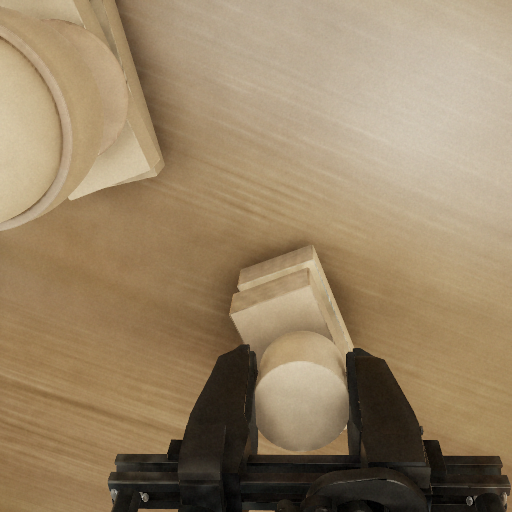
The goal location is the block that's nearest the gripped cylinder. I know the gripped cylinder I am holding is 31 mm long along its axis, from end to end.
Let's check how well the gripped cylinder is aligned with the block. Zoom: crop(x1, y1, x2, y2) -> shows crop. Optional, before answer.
crop(180, 202, 490, 512)
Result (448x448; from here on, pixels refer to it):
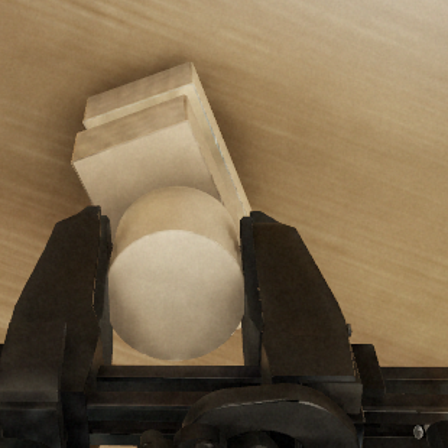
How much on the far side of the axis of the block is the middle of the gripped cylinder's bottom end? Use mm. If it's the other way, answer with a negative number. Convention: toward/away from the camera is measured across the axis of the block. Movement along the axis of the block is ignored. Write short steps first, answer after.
Leading end at (176, 242), block at (174, 243)
Gap along the axis ≈ 4.4 mm
Pushed straight on, it lands at (176, 232)
Its miss has a component of 10.5 px closer to the camera
Scale that way ≈ 3.5 px/mm
Offset = 10.5 / 3.5 = 3.0 mm
Final answer: -3.0
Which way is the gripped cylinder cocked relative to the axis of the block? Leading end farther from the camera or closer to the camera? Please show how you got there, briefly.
If it were straight, the gripped cylinder would be seen about 34° from end-on
It's seen about 20° from end-on
Its rear end leans 34 - 20 = 14° closer to the camera, so its leading end points farther from the camera
Final answer: farther
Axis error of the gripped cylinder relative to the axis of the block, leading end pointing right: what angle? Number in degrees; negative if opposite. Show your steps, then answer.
Leading end at (176, 242)
30 mm back along its center line: (175, 293)
If it were straight, that would be at (178, 324)
The difference has a component of 2.0 px left
At about 4.91 px/mm, that's 2.0 / 4.91 = 0.4 mm
Its rear end leans asin(0.4 / 30) = 1° that way, so its leading end points right
Final answer: 1
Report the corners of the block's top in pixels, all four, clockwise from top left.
(69, 161), (188, 119), (273, 319), (162, 352)
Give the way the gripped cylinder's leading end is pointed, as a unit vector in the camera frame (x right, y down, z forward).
[0.08, -0.16, 0.98]
